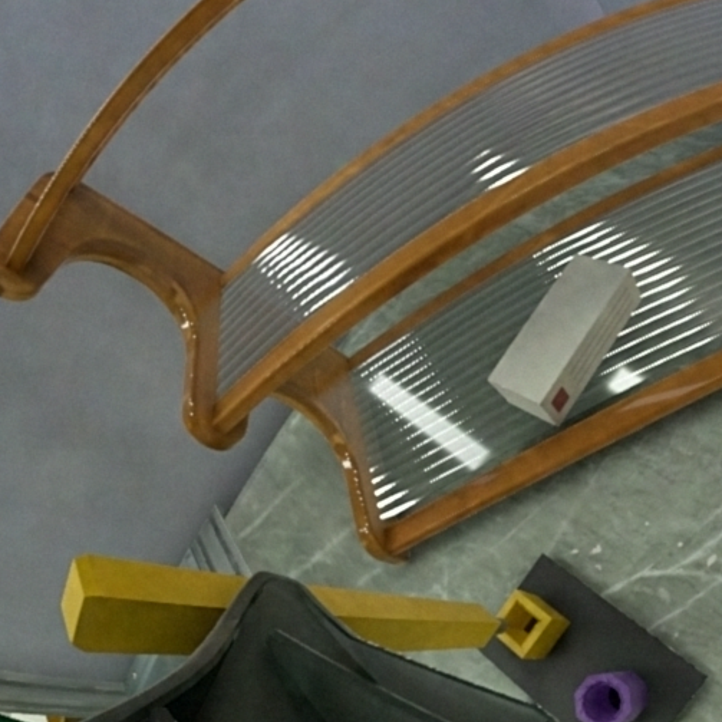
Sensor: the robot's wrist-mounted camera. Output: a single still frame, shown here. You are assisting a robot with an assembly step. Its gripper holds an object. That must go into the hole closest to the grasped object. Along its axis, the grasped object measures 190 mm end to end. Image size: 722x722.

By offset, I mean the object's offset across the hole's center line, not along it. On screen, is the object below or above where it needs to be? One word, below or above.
below
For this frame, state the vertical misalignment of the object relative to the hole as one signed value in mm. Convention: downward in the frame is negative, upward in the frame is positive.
-2.6 mm
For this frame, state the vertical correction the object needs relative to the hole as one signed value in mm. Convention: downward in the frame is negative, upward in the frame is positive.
+2.6 mm
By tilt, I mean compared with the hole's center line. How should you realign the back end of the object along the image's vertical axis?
Tilt it up
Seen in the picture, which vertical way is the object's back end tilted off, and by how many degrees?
Down, 4°
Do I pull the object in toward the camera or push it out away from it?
Push it out away from the camera, 1.4 mm.
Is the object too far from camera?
No
